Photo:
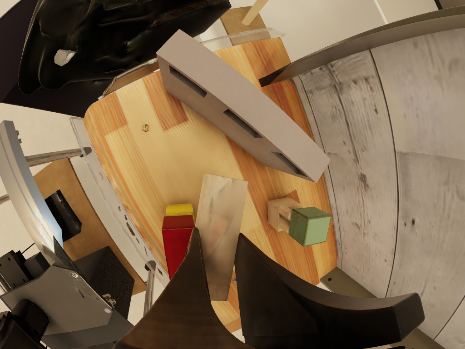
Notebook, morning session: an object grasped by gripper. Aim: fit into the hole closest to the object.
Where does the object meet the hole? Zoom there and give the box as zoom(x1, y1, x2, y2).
zoom(50, 40, 330, 320)
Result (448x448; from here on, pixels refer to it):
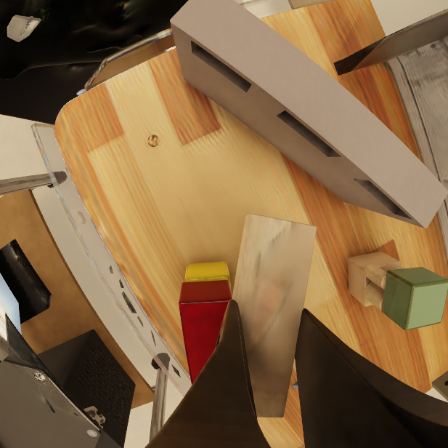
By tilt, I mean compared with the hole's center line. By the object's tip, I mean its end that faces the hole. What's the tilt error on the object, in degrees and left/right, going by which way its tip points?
25° left
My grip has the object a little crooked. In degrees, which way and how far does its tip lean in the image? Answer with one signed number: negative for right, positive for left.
25°
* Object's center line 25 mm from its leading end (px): [271, 277]
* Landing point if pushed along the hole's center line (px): [329, 152]
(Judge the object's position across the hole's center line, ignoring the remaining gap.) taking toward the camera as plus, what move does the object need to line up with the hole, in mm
+3.7 mm
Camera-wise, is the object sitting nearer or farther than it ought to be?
farther
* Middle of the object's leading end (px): [280, 220]
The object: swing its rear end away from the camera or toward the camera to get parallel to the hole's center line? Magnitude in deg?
8° away
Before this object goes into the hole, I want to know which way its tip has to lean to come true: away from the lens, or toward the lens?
Toward the lens
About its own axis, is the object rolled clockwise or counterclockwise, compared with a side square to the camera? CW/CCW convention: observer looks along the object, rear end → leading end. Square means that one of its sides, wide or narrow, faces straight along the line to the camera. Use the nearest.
Clockwise
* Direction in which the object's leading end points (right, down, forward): [0.17, -0.98, 0.11]
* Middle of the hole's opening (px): [308, 135]
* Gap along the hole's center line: 0.0366 m
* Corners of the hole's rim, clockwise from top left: [276, 115], [285, 110], [342, 157], [327, 156]
